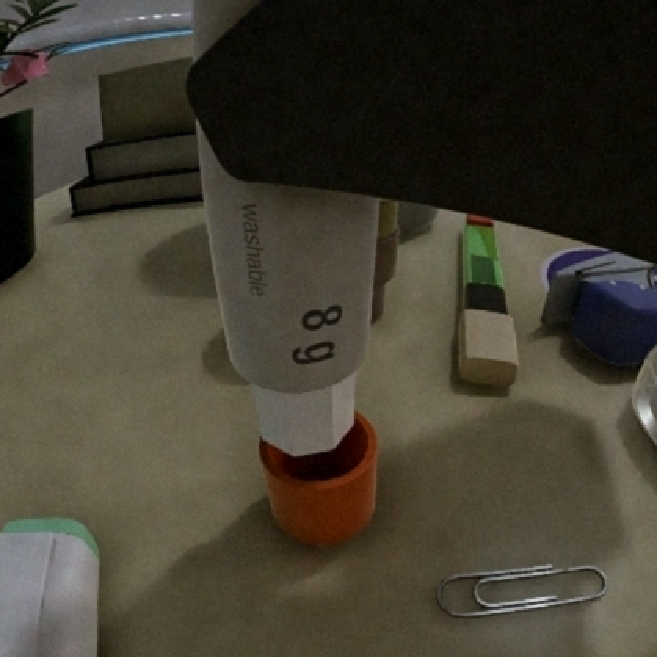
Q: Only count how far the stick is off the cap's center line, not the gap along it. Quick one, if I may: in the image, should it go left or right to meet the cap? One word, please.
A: right
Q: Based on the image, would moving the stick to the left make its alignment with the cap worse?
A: Yes
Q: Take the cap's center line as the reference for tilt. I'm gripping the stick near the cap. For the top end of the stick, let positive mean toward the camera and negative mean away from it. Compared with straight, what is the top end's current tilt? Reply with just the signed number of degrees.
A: 6.5
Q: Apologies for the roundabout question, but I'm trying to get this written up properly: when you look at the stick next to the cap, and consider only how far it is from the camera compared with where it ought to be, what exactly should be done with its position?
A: Move it closer to the camera
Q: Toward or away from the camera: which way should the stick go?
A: Toward the camera
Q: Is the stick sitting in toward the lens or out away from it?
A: out
